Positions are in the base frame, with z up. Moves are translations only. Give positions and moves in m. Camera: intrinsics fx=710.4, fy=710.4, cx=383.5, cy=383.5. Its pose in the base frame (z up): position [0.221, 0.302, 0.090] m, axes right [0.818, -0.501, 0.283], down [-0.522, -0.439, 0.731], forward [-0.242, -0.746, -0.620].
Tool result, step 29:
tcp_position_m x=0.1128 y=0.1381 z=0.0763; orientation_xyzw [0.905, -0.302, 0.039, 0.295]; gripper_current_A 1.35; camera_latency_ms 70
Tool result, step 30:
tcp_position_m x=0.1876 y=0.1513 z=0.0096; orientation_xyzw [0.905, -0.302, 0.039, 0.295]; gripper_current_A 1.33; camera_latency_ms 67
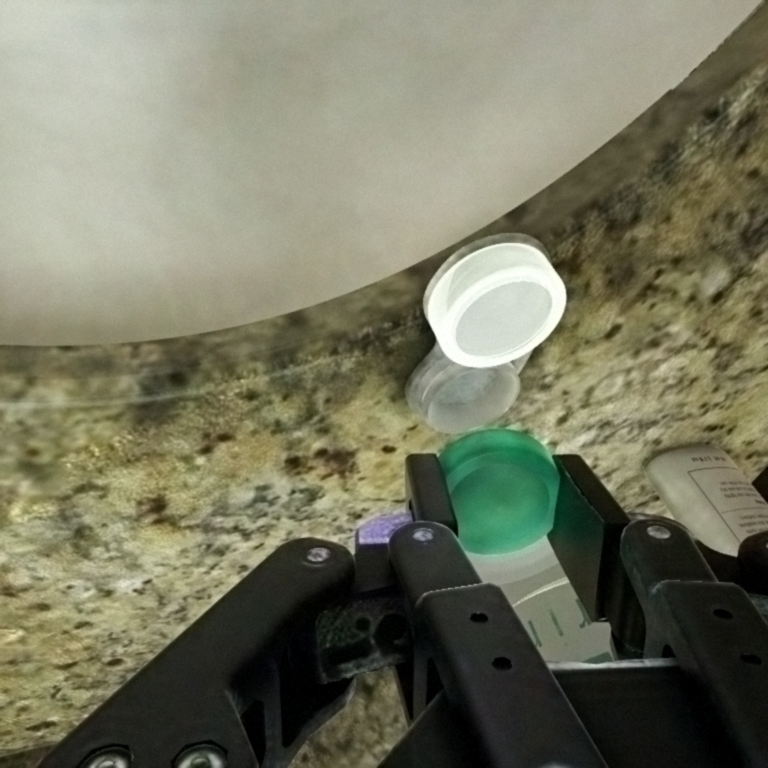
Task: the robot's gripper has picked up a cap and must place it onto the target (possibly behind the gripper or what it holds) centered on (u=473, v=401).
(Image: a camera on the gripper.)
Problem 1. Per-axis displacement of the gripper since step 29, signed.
x=0.0748 y=0.0132 z=-0.0667
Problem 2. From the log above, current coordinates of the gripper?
x=0.1876 y=0.1513 z=0.0096
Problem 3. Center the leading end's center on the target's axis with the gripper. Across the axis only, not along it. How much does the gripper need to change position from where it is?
x=0.0042 y=-0.0018 z=0.0000
